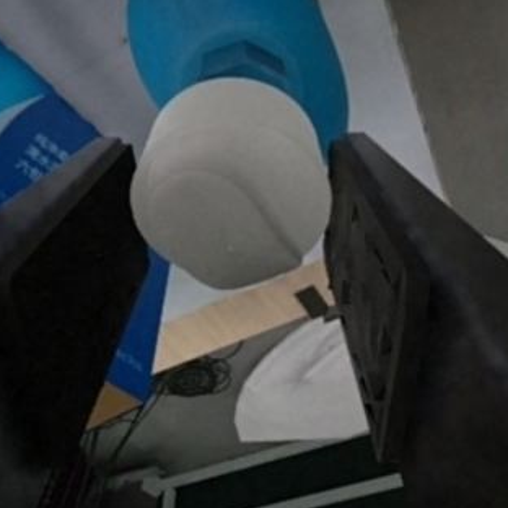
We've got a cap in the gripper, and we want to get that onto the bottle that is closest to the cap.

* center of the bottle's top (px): (241, 115)
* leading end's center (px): (234, 160)
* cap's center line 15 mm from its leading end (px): (231, 209)
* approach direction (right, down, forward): [-0.05, -0.64, 0.77]
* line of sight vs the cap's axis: 32°
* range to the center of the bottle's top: 11.1 cm
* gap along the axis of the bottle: 24.1 mm
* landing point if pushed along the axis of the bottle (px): (233, 106)
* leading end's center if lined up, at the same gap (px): (244, 170)
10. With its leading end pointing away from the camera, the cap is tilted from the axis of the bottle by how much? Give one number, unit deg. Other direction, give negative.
-2
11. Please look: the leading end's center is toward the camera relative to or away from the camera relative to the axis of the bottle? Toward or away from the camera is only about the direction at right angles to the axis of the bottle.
toward
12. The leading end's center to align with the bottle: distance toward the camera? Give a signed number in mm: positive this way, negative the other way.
-2.2
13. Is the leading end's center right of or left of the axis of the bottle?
left
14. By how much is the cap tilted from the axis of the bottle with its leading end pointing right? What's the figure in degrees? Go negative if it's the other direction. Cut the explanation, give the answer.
2
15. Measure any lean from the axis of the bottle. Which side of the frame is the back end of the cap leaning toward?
Left
